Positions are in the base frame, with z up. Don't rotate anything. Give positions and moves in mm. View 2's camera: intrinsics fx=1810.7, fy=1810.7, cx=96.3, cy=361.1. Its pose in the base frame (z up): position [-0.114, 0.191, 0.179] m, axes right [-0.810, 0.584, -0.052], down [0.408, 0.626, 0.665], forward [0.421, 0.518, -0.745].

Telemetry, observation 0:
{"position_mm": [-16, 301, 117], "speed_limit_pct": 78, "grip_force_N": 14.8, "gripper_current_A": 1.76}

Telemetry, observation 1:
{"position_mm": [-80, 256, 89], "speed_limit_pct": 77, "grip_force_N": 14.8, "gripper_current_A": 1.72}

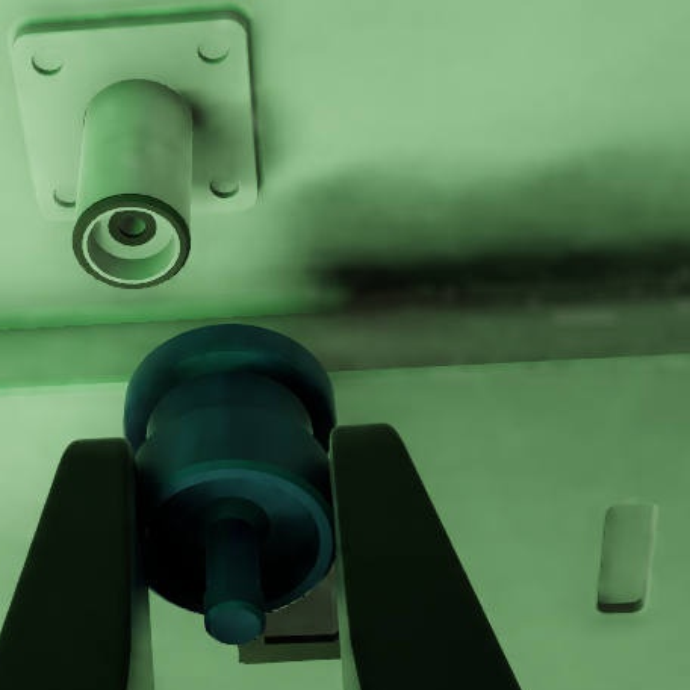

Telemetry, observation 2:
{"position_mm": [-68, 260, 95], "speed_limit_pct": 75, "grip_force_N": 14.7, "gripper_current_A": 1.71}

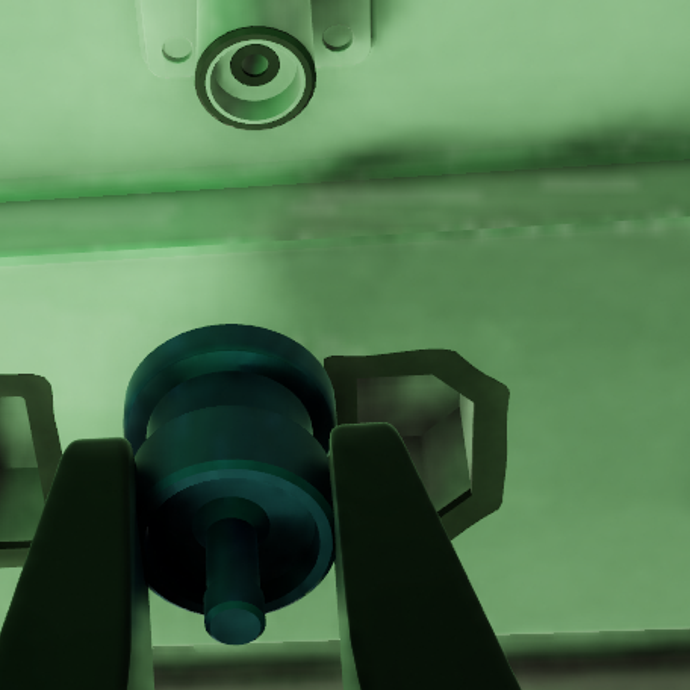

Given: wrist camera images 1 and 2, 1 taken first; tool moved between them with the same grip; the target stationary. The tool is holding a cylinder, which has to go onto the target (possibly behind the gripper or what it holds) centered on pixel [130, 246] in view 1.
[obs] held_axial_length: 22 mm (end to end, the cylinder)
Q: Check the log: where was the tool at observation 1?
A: [-80, 256, 89]
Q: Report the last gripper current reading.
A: 1.71 A
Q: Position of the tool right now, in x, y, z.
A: [-68, 260, 95]
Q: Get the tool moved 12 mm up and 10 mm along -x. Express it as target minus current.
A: [-10, 0, 12]
